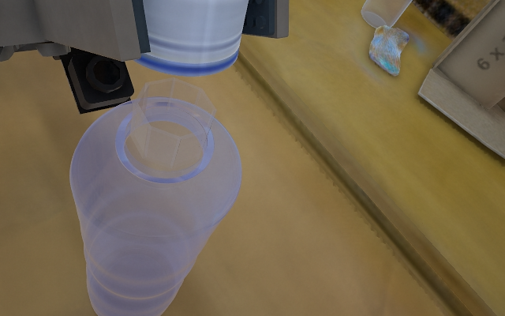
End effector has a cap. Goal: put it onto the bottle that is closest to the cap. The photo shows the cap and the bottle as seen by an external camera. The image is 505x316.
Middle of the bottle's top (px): x=177, y=106
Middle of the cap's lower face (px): x=179, y=42
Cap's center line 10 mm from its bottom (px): x=182, y=7
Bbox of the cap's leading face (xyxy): [115, 14, 237, 77]
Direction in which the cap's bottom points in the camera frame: [-0.23, 0.68, 0.69]
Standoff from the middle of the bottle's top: 26.1 mm
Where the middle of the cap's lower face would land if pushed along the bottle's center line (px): x=166, y=104

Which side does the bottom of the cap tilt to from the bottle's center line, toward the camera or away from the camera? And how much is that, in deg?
8° toward

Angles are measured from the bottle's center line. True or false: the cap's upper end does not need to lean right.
false
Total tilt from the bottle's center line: 11°
